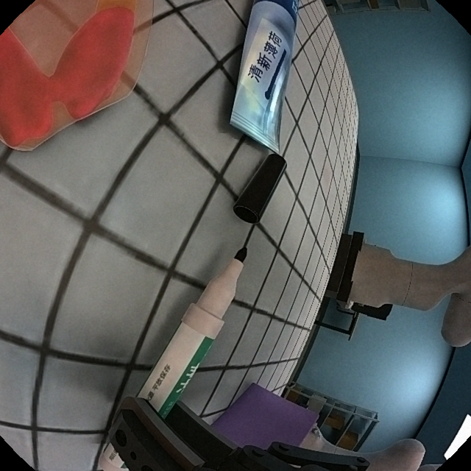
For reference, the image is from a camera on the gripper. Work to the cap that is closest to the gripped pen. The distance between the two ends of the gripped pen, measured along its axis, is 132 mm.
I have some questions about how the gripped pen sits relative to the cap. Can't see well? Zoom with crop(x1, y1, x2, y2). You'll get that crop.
crop(200, 190, 330, 320)
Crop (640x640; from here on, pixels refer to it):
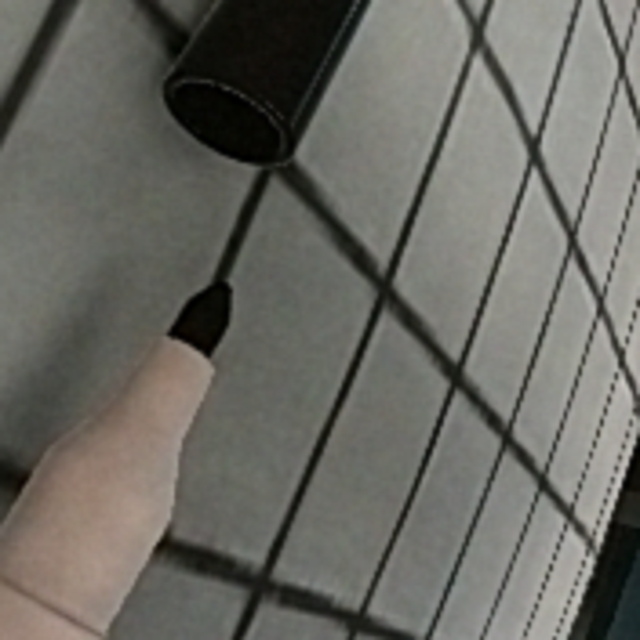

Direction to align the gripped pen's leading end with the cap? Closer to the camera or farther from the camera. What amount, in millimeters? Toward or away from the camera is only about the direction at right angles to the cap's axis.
7.1 mm farther

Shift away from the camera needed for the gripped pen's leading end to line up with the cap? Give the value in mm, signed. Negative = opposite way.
+7.1
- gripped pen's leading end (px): [224, 284]
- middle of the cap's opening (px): [226, 122]
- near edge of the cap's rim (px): [238, 96]
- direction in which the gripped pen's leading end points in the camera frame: [0.48, -0.80, 0.35]
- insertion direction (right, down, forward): [0.47, -0.81, 0.36]
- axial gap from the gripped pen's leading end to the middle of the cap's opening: 17.6 mm
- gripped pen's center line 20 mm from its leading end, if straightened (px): [113, 485]
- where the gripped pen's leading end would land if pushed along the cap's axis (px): [309, 129]
